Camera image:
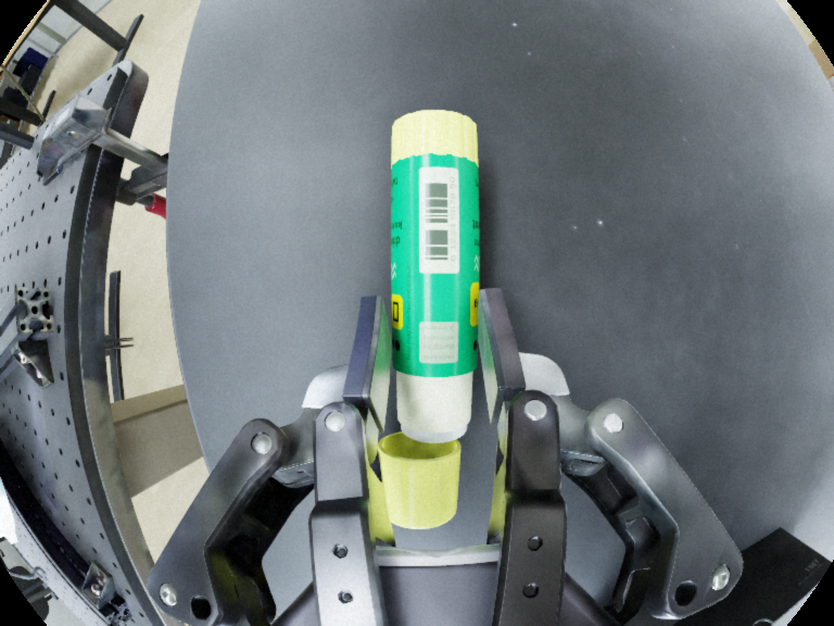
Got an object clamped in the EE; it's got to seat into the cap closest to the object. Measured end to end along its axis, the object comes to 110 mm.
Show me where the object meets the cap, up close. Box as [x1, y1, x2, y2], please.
[220, 210, 580, 570]
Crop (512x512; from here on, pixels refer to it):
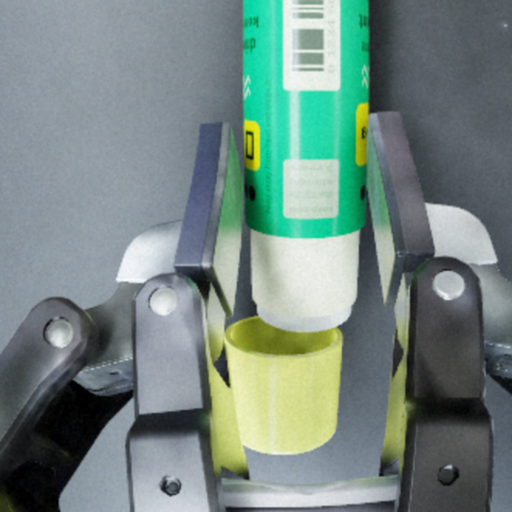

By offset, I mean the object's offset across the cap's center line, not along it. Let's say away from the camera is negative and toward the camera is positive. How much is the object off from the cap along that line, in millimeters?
-2.9 mm

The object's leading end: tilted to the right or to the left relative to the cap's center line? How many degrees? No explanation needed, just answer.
right, 1°

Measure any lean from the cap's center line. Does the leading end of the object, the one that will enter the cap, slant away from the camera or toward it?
away

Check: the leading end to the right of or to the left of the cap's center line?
right

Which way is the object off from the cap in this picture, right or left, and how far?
Right, 5.2 mm

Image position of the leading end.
(304, 310)

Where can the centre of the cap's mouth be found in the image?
(283, 333)

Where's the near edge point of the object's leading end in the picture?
(304, 333)

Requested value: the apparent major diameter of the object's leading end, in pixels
94 px

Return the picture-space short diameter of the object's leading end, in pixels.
42 px

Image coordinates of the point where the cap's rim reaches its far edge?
(284, 315)

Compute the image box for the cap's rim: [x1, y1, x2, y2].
[229, 315, 335, 355]

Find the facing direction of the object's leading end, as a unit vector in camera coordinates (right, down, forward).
[0.00, 0.99, 0.12]

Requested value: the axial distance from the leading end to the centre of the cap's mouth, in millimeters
5.6 mm

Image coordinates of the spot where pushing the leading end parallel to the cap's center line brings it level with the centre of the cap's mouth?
(303, 329)
